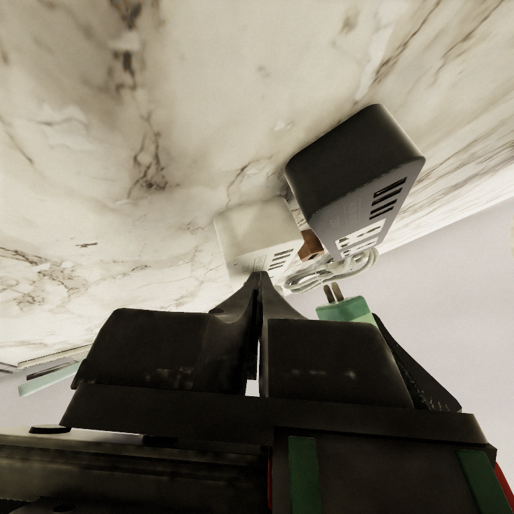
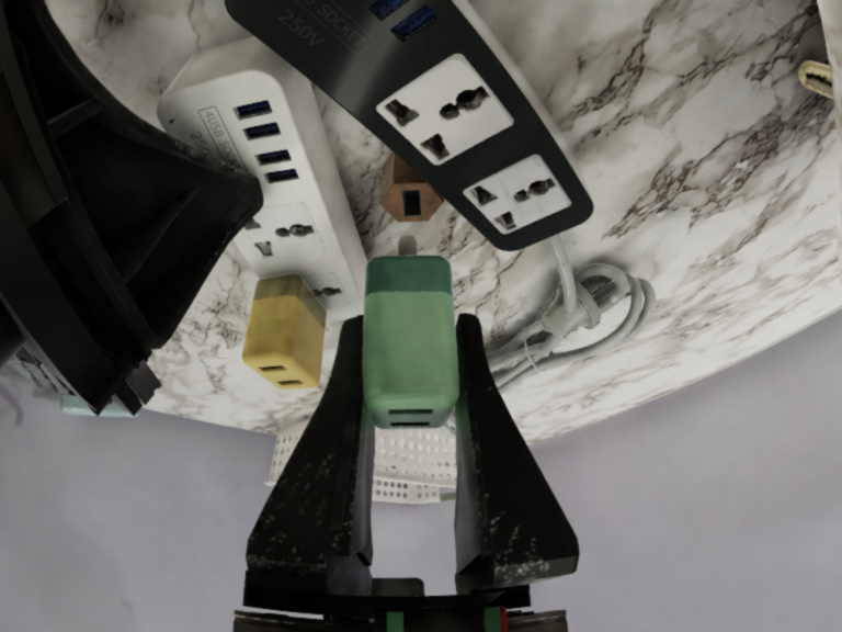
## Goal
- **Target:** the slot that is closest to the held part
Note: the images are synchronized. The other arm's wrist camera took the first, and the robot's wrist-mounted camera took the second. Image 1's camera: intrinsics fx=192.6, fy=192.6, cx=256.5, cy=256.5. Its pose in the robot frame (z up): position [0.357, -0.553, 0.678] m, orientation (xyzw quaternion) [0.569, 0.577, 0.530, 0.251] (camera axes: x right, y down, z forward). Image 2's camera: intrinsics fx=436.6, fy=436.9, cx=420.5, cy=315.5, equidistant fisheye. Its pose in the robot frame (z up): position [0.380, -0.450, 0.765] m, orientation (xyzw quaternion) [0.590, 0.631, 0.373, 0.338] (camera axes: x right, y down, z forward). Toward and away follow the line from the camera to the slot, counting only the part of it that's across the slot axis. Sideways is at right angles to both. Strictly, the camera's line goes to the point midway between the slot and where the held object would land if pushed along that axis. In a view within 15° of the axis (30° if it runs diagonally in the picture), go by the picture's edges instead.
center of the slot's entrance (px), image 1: [313, 256]
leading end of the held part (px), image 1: [328, 283]
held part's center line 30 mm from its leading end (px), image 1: [343, 317]
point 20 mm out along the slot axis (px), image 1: [321, 275]
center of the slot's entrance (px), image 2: [411, 203]
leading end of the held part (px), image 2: [407, 246]
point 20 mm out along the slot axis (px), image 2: [411, 240]
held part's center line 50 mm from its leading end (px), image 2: [409, 380]
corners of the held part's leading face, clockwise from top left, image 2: [399, 234], [415, 234], [414, 257], [400, 257]
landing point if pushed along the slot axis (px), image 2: [407, 189]
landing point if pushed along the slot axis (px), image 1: [315, 253]

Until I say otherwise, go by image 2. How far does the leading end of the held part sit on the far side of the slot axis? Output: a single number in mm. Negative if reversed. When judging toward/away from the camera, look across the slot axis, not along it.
-8.1

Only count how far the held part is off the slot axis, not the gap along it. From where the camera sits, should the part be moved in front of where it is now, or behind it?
behind

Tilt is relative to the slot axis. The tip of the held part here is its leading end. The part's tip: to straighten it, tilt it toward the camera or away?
Away, by 4°.

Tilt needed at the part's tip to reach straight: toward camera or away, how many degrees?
Away, 4°

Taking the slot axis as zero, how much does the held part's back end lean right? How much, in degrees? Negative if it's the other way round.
+1

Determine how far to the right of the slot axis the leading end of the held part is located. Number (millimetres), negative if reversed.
-1.7

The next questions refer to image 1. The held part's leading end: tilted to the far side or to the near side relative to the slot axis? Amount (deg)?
near side, 4°
